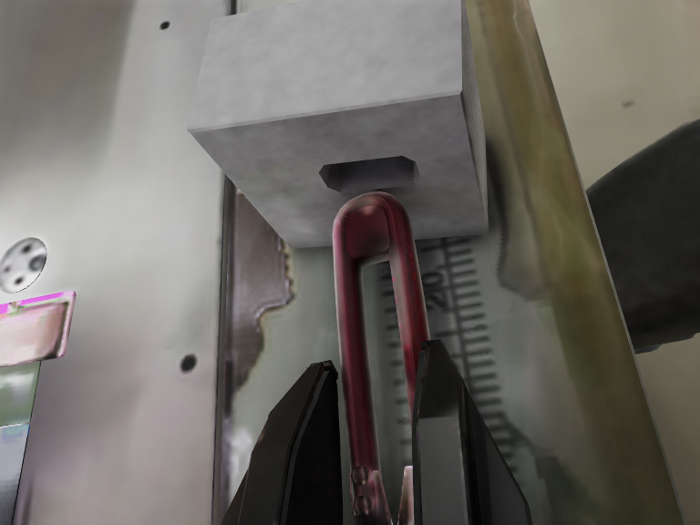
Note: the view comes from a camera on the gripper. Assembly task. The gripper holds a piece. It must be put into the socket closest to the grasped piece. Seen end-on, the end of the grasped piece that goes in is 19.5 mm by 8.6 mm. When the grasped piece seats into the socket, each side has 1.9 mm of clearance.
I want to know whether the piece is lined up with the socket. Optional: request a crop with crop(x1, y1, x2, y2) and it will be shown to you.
crop(190, 100, 590, 500)
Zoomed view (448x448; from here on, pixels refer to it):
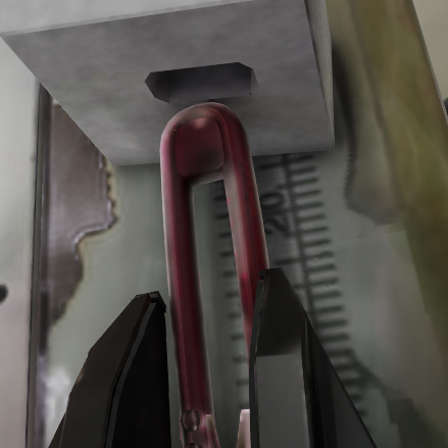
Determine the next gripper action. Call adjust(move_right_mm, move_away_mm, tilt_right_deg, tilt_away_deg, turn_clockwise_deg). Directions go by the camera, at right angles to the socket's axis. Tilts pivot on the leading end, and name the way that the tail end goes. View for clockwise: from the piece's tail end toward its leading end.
adjust(-0.1, -6.3, -9, -3, 7)
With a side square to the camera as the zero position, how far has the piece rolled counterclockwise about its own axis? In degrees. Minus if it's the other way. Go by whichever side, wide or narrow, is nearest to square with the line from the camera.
+19
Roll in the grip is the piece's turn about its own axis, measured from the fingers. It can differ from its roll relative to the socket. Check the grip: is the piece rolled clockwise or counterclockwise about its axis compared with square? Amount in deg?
Counterclockwise, 6 degrees
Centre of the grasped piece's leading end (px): [200, 108]
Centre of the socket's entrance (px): [201, 83]
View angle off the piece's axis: 63 degrees
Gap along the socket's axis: 2.3 mm
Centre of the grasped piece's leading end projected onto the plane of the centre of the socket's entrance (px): [200, 99]
